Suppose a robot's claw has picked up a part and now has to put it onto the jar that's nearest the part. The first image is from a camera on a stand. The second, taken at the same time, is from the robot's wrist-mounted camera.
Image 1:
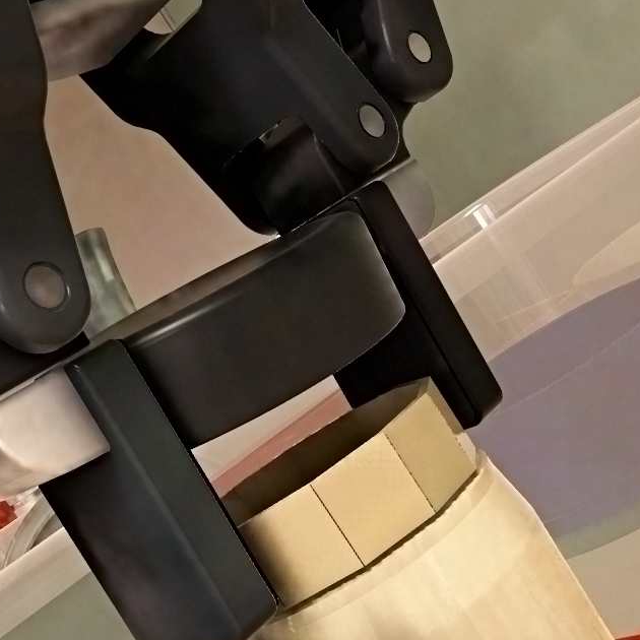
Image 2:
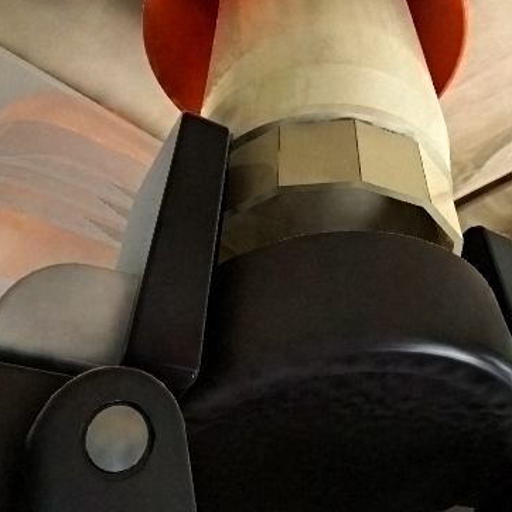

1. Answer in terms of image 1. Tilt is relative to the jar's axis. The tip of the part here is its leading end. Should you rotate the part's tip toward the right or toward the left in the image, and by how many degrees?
Toward the right, 5.4°

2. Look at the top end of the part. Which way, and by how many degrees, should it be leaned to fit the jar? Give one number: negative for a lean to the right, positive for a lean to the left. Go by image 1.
+5.4°

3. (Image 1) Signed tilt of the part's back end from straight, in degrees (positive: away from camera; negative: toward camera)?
-4.8°

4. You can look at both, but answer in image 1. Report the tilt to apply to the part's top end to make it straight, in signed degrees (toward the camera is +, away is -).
-4.8°

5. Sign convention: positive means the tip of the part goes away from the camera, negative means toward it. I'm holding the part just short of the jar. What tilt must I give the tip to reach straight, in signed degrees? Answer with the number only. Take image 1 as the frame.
-4.8
